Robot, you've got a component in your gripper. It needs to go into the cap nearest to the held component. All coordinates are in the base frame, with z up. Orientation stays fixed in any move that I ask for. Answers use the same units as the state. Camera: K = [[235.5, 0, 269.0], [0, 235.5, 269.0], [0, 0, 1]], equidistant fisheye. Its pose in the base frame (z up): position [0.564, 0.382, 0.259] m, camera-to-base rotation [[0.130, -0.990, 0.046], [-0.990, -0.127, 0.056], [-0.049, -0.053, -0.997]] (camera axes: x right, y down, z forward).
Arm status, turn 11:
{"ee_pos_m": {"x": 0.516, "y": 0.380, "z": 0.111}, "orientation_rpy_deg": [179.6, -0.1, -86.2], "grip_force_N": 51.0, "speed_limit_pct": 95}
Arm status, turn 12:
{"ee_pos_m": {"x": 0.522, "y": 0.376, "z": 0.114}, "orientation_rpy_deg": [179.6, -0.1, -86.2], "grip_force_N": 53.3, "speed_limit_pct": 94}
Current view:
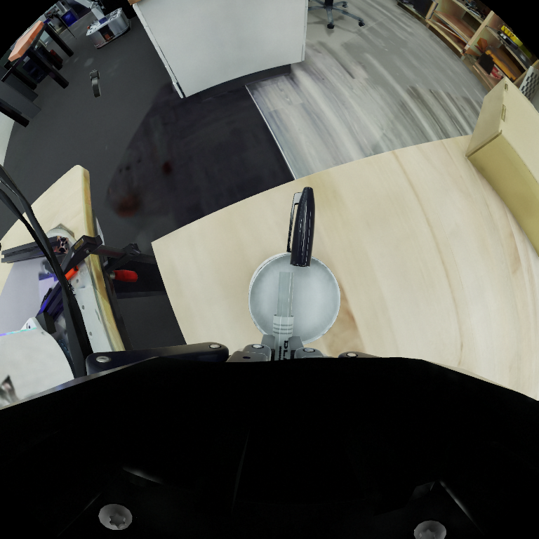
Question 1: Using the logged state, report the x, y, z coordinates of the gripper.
{"x": 0.522, "y": 0.376, "z": 0.114}
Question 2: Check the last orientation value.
[179.6, -0.1, -86.2]
